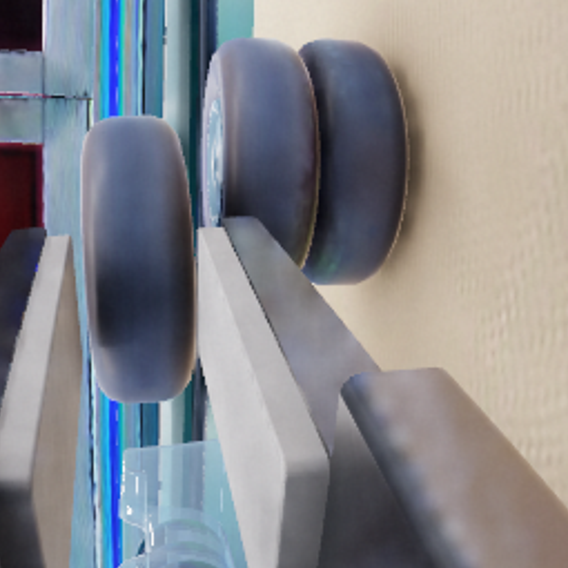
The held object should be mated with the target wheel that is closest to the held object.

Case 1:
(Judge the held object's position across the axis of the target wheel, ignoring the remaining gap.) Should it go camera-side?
No.
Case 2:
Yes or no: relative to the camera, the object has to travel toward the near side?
No
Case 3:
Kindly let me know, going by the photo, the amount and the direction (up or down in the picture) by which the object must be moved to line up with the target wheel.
Up, 15.4 mm
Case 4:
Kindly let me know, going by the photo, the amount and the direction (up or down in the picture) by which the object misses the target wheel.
Down, 15.4 mm
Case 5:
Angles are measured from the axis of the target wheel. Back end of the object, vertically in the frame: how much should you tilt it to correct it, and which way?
3°, up
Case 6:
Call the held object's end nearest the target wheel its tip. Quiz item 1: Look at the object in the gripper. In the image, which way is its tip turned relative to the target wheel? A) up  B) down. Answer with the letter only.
A
